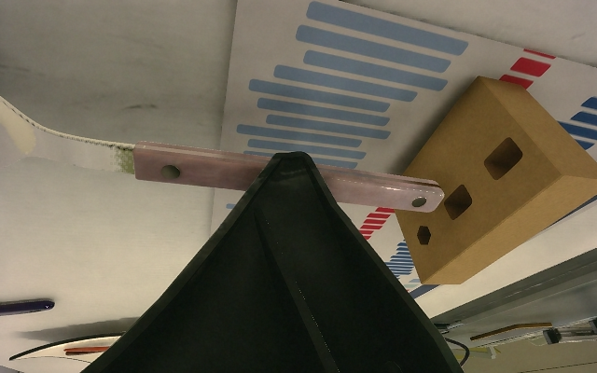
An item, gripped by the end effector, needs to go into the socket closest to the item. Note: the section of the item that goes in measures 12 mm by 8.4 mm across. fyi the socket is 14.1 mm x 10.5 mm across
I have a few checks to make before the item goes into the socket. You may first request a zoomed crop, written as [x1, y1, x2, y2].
[330, 110, 510, 290]
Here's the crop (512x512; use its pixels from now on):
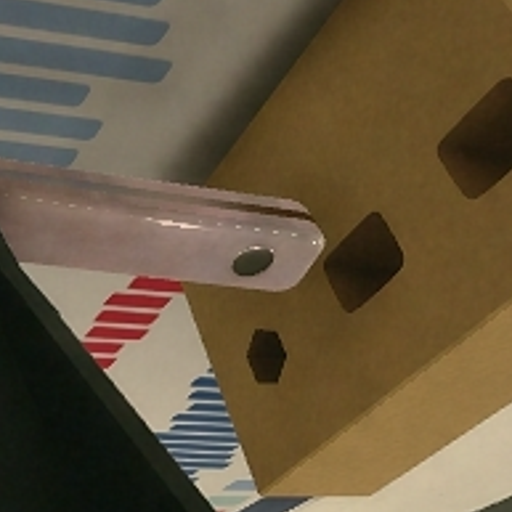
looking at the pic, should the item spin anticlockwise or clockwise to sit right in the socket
clockwise
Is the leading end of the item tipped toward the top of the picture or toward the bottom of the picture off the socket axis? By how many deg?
Down, 2 deg
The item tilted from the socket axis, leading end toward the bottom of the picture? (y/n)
Yes
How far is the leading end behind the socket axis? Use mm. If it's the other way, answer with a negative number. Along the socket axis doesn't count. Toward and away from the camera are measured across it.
-1
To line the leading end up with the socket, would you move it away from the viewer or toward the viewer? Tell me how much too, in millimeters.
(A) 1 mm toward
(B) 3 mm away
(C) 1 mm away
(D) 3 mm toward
C
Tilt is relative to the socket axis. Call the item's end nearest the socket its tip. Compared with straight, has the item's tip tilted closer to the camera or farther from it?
Closer to the camera.
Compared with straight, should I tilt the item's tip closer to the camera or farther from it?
Farther from the camera.
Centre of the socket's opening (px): (361, 263)
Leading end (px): (310, 249)
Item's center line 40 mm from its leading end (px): (51, 216)
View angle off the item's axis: 53 deg
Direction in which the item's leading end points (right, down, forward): [0.97, 0.12, 0.23]
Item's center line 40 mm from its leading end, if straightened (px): (55, 226)
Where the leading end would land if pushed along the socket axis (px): (369, 254)
